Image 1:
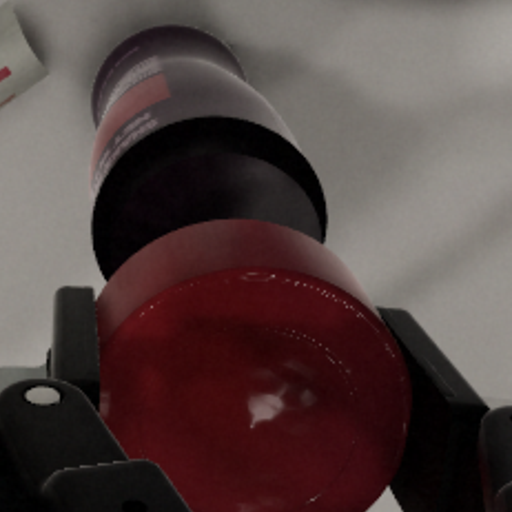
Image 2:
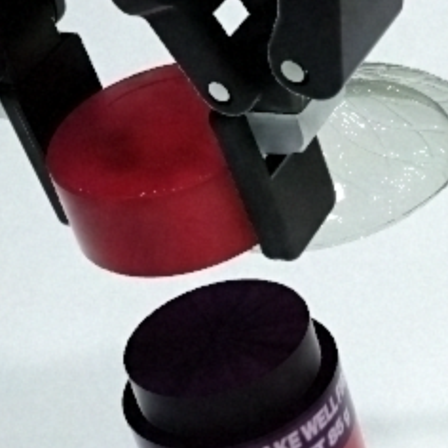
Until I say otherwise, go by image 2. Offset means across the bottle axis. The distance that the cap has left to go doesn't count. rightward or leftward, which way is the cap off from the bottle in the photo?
rightward
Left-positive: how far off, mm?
-3.9 mm
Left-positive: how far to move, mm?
3.9 mm
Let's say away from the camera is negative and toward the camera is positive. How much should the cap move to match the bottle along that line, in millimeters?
+1.4 mm
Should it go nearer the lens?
Yes
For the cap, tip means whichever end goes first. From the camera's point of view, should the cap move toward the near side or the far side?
Toward the near side.
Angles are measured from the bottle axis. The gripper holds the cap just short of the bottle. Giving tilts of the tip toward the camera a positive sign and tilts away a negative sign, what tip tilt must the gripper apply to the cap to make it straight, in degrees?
+3°
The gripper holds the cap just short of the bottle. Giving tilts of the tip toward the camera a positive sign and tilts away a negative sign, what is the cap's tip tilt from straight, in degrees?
-3°
